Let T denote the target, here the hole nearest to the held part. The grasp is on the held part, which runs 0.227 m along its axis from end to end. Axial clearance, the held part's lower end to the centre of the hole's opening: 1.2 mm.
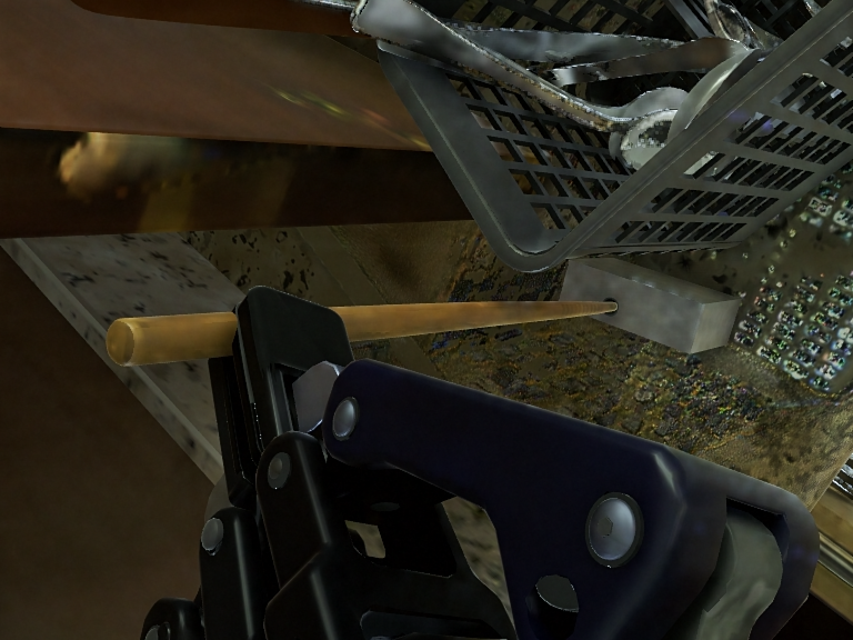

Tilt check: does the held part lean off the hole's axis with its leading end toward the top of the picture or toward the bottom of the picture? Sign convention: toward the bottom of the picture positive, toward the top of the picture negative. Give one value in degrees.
1
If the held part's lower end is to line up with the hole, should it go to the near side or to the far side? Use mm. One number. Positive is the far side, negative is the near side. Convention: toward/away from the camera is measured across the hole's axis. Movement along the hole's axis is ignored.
2.1
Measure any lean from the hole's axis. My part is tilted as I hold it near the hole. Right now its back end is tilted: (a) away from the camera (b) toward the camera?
b
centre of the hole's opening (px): [610, 306]
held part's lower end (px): [613, 306]
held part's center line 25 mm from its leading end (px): [588, 308]
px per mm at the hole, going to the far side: 2.4
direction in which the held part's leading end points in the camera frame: [0.53, -0.04, 0.84]
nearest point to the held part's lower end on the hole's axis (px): [608, 307]
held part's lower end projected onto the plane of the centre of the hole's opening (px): [615, 306]
